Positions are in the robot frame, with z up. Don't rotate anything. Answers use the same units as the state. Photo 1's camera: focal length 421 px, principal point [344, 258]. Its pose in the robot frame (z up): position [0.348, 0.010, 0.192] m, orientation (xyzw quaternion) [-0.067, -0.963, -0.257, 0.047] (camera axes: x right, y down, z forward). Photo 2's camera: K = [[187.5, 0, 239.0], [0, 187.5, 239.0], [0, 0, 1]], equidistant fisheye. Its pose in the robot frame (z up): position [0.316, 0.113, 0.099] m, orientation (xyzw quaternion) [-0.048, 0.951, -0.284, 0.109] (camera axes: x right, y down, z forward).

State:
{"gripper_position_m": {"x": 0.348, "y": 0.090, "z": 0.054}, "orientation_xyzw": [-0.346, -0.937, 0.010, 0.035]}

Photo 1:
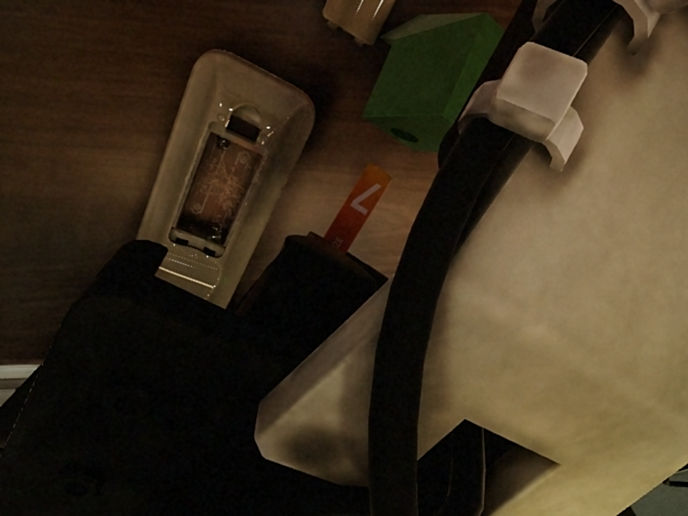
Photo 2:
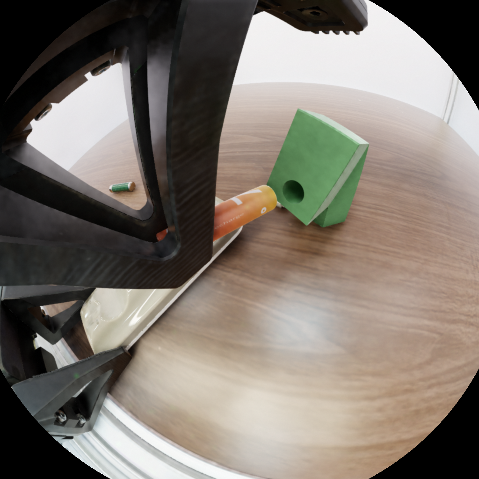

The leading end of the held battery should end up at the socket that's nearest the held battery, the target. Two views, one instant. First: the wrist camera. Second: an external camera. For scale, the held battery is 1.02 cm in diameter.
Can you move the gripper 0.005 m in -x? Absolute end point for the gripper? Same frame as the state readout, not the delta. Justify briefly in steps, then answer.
Now at {"x": 0.348, "y": 0.090, "z": 0.054}
Move by {"x": -0.005, "y": 0.000, "z": 0.000}
x: 0.348 - 0.005 = 0.343
y: 0.090 + 0.000 = 0.090
z: 0.054 + 0.000 = 0.054
Answer: {"x": 0.343, "y": 0.090, "z": 0.054}
